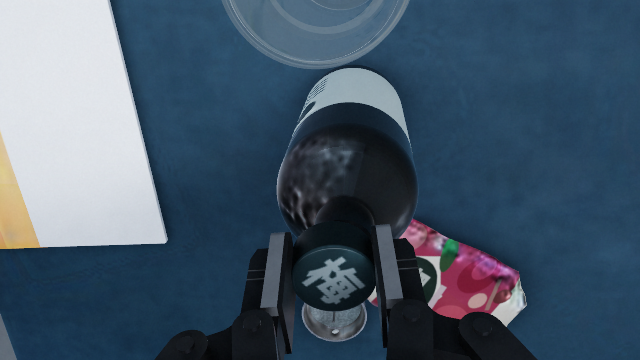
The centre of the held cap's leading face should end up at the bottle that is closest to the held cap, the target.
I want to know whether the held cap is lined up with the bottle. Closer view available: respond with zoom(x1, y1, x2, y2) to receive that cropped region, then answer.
zoom(270, 180, 400, 310)
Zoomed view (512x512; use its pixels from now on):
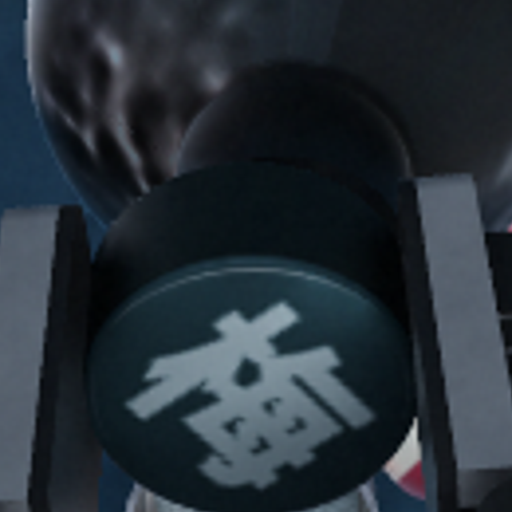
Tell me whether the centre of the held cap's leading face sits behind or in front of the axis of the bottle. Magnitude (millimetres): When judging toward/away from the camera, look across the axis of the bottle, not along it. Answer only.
0.6 mm behind
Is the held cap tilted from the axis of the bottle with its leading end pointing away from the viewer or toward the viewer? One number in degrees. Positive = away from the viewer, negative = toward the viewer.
-6.5
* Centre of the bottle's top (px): [285, 268]
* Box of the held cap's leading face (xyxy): [89, 159, 409, 413]
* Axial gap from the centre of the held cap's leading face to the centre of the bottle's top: 4.0 mm
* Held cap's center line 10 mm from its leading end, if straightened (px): [242, 350]
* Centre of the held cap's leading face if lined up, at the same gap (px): [283, 290]
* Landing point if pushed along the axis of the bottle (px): [251, 269]
